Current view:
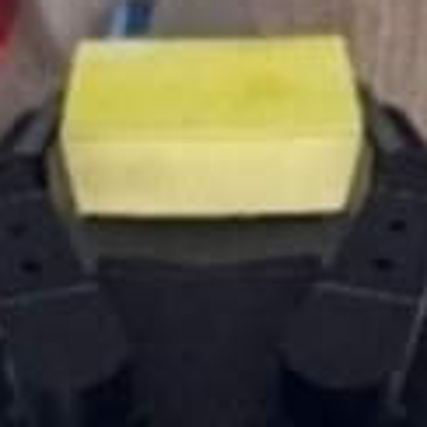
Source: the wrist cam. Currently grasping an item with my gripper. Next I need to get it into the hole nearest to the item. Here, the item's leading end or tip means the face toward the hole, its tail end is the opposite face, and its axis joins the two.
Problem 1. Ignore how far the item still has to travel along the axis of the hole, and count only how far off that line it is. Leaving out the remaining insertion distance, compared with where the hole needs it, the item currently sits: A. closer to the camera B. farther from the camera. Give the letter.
A
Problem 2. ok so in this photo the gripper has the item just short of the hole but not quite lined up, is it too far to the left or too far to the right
too far to the right
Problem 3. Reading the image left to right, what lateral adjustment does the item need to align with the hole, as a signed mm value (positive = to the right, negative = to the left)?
-1.7 mm
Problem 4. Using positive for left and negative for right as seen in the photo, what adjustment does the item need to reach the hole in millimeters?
+1.7 mm
